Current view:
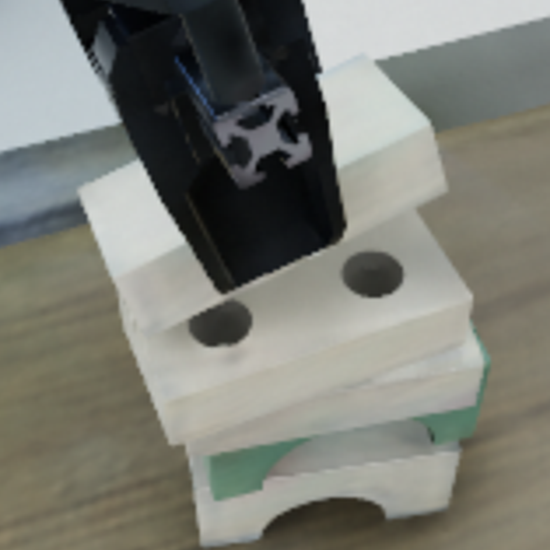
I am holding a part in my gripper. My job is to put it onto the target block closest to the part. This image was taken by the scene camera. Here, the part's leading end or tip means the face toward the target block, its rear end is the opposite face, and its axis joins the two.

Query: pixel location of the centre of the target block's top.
(292, 287)
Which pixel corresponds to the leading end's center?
(271, 221)
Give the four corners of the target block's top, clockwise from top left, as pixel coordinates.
(112, 277), (403, 189), (478, 298), (162, 403)
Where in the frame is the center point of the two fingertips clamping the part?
(243, 201)
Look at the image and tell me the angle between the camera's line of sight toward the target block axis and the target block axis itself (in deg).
39.9
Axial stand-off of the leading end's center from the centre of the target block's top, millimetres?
9.5 mm
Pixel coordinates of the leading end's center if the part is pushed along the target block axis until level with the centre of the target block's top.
(272, 255)
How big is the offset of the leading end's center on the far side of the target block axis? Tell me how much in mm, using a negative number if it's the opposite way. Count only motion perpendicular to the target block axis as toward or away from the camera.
7.8
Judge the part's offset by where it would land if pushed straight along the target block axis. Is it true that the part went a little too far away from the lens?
Yes
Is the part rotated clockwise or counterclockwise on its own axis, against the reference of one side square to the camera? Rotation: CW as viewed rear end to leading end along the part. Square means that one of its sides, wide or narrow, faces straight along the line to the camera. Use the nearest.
counterclockwise
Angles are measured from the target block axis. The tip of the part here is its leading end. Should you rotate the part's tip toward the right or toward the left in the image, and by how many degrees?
Toward the left, 16.4°
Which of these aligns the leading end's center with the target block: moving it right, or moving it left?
right
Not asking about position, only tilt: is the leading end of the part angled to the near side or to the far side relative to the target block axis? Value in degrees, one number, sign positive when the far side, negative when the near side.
-7.3
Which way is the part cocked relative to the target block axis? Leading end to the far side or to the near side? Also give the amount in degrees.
7.3° to the near side
